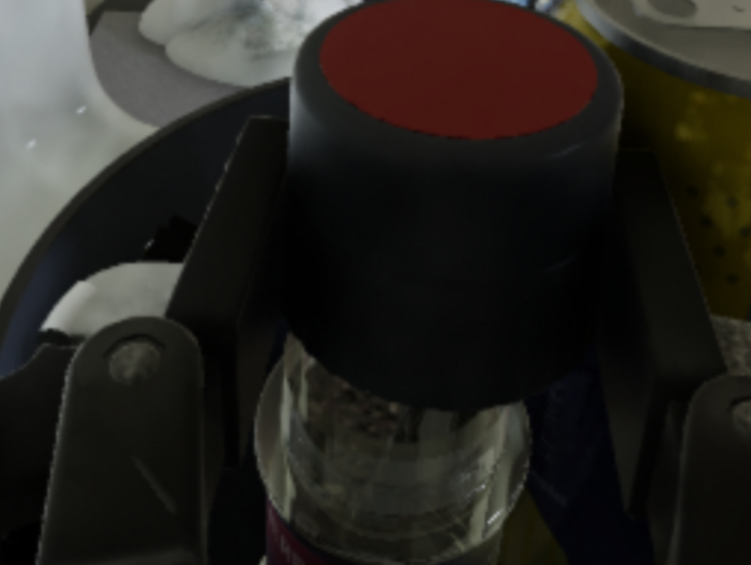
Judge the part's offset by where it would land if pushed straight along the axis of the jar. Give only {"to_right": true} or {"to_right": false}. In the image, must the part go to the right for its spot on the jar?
{"to_right": false}
